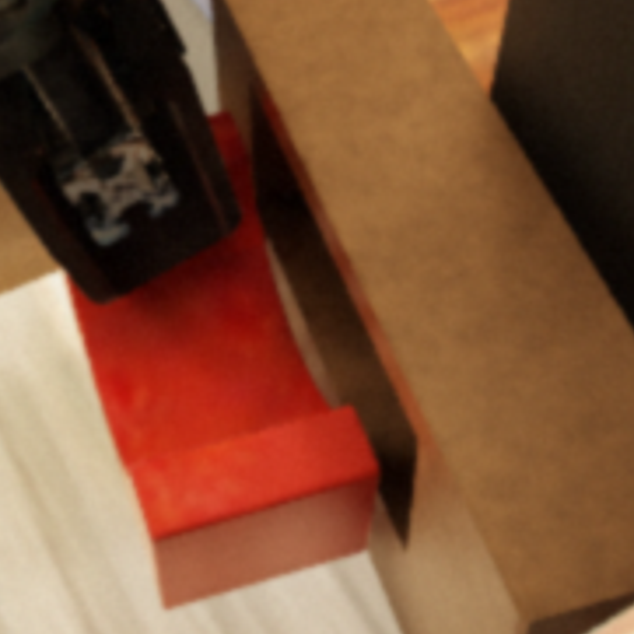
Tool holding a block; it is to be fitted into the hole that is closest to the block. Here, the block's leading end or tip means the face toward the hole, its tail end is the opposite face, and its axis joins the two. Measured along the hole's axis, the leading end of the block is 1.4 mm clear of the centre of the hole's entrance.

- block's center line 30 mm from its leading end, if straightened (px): (97, 379)
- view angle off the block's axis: 80°

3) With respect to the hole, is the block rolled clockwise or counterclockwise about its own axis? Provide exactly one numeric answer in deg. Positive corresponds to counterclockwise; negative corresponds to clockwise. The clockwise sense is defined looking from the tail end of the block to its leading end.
-6
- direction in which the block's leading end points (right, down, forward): [0.96, -0.27, 0.05]
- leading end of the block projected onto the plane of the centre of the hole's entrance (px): (306, 321)

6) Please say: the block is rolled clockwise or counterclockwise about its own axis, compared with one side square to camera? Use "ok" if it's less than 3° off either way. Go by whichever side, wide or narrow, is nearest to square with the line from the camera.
counterclockwise

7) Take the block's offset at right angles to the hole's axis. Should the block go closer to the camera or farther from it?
Closer

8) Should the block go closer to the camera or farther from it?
Closer
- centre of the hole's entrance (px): (324, 305)
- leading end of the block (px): (297, 323)
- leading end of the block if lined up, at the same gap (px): (313, 308)
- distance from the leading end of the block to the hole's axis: 14.9 mm
